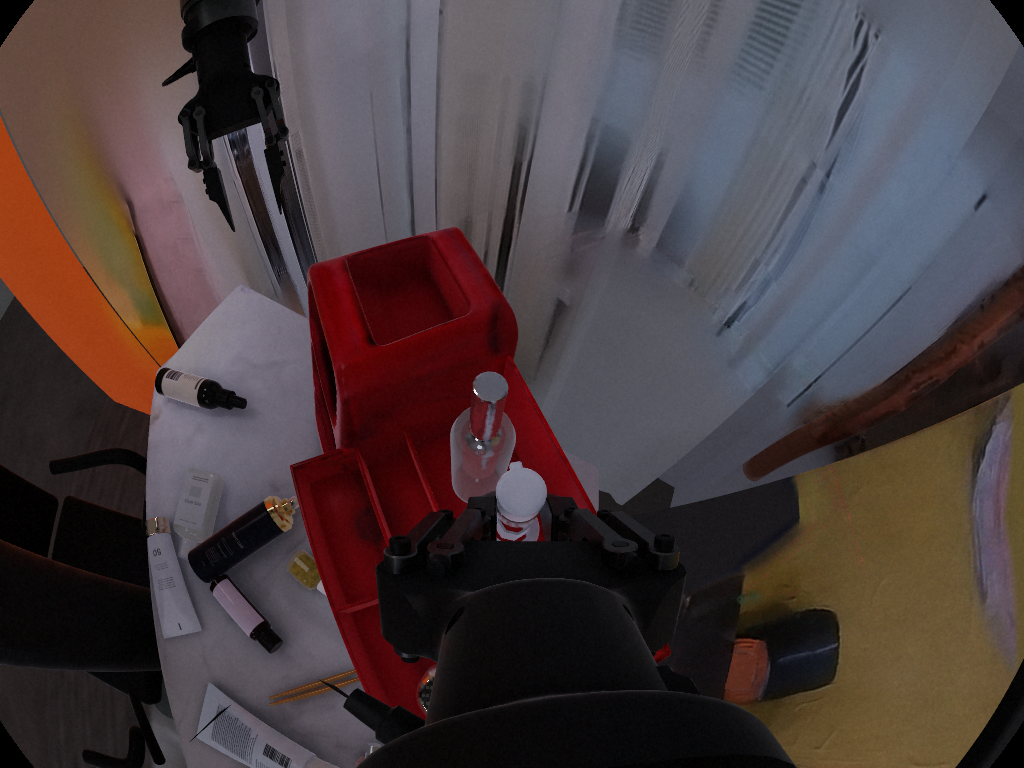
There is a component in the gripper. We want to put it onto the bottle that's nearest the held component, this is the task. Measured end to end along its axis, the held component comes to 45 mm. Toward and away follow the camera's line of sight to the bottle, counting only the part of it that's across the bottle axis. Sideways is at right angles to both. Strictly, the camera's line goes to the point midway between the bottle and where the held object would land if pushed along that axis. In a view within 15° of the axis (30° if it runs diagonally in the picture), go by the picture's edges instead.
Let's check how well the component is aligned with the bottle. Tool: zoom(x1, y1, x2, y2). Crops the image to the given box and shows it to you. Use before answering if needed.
zoom(450, 460, 560, 570)
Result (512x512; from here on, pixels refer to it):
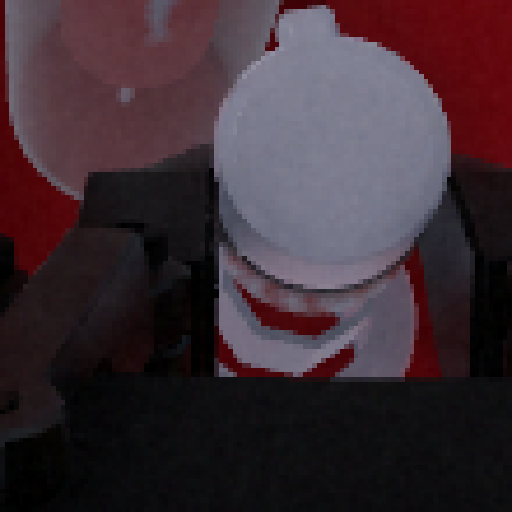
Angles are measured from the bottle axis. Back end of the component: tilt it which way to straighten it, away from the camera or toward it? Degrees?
Away from the camera, 8°
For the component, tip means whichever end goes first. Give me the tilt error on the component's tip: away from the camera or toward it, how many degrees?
Away from the camera, 8°
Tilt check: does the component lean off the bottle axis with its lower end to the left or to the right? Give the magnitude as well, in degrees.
right, 1°
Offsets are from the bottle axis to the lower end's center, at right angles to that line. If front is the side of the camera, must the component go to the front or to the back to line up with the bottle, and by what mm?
To the front, 5.2 mm.
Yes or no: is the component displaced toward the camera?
No
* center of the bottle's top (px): [302, 271]
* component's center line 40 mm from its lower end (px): [331, 155]
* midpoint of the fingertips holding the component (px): [315, 168]
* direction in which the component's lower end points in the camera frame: [-0.03, 0.43, 0.90]
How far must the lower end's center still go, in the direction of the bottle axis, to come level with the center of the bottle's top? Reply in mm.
Hard to tell from nearly end-on: roughly 0 to 20 mm. A side view would help.
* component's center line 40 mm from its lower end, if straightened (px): [363, 115]
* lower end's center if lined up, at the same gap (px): [309, 258]
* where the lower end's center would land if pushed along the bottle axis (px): [305, 228]
